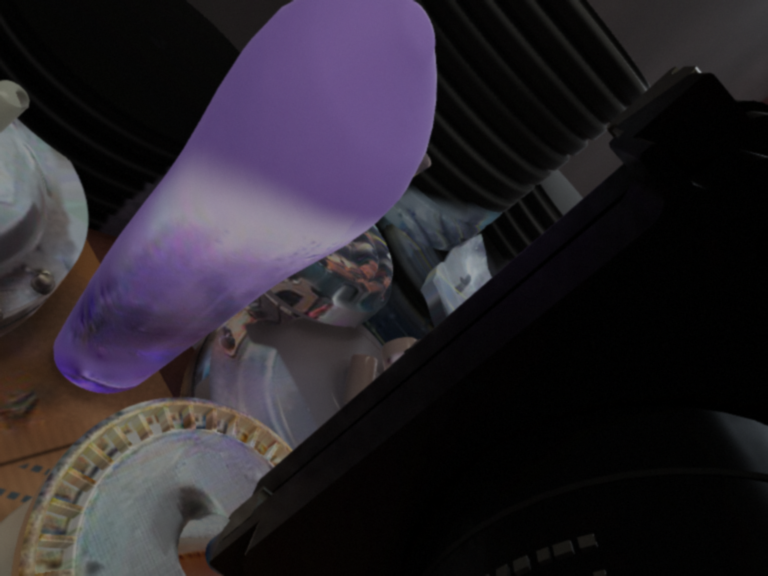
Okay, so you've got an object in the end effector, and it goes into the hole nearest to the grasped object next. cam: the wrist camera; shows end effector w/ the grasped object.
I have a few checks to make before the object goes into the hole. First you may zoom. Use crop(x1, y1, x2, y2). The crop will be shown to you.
crop(160, 446, 290, 576)
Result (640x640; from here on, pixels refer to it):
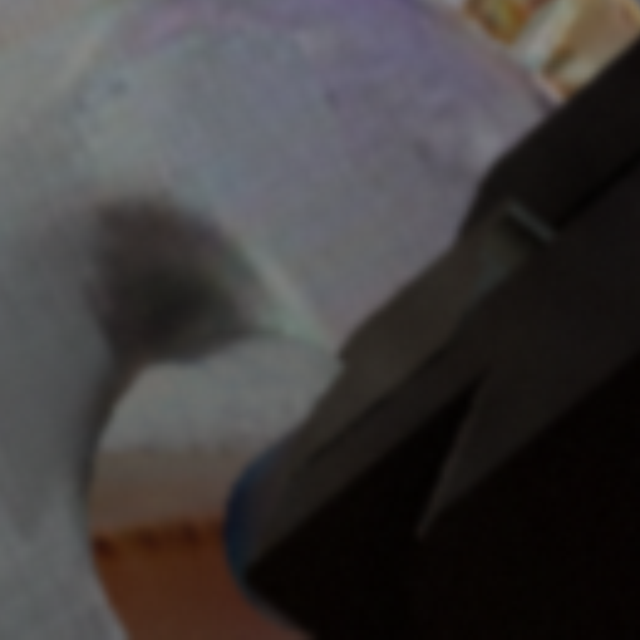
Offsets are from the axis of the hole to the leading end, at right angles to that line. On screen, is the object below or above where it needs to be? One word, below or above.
below
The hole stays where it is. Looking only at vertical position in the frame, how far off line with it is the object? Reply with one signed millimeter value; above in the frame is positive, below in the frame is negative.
-3.6 mm
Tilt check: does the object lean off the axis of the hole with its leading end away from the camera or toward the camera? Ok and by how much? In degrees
toward, 2°
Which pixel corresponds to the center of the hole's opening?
[256, 510]
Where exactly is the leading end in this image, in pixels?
[303, 539]
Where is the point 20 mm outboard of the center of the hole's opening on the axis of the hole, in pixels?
[403, 417]
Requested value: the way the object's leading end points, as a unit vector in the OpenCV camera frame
[-0.67, 0.61, 0.43]
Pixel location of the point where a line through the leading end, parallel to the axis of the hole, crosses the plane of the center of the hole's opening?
[280, 553]
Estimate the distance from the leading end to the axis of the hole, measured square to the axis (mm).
3.6 mm
